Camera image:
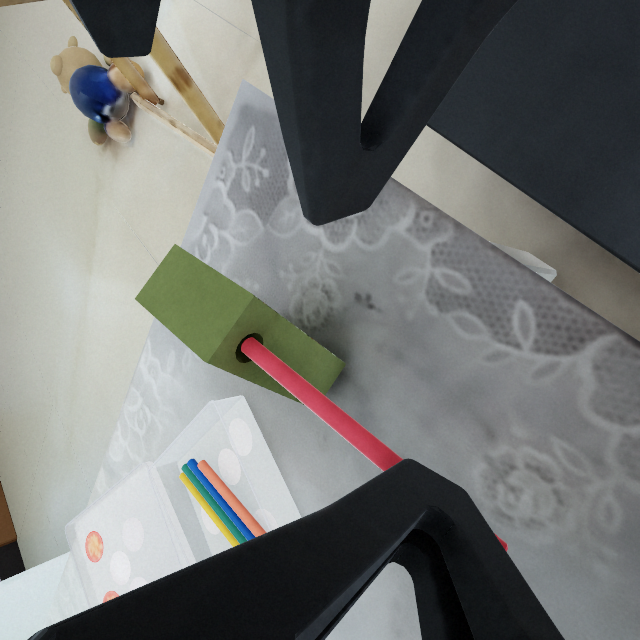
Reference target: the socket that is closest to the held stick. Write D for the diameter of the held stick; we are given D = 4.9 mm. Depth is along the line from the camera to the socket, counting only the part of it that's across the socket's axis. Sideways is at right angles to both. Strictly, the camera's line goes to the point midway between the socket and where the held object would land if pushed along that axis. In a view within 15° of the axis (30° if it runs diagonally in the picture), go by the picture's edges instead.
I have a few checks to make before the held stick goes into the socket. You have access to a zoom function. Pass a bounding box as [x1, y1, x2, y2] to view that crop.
[230, 300, 340, 410]
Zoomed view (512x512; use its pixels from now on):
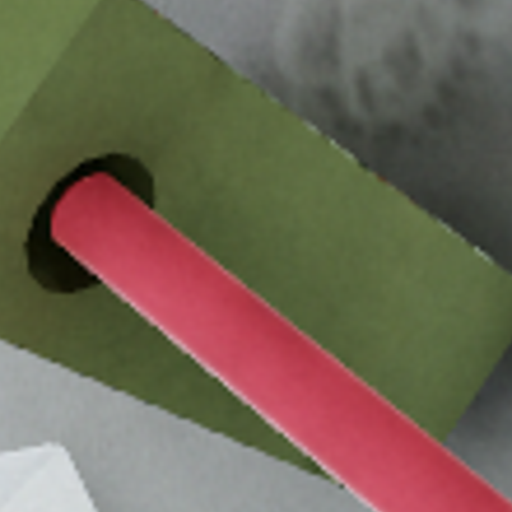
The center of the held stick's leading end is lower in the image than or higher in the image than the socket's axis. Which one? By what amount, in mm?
0 mm
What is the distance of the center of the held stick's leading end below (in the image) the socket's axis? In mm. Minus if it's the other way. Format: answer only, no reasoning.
0
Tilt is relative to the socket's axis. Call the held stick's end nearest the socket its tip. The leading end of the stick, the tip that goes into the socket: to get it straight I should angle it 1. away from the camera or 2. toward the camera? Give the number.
1
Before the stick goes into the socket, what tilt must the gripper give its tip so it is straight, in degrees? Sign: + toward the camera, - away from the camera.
-9°
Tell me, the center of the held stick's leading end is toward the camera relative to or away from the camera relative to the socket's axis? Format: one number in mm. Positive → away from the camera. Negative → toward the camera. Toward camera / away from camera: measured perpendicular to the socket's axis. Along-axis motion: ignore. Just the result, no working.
-3
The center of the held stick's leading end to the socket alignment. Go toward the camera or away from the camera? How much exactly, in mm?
Away, 3 mm
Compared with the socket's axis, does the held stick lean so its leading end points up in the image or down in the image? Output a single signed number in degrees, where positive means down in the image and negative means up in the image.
-2
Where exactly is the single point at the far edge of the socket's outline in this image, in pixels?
(132, 254)
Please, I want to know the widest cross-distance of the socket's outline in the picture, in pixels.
162 px
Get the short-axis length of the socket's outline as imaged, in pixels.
103 px
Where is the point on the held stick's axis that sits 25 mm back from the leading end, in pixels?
(390, 463)
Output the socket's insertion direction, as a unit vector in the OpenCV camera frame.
[-0.70, -0.43, 0.57]
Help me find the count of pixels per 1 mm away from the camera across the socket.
10.8
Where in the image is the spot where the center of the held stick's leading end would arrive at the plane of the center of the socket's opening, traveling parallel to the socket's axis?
(71, 199)
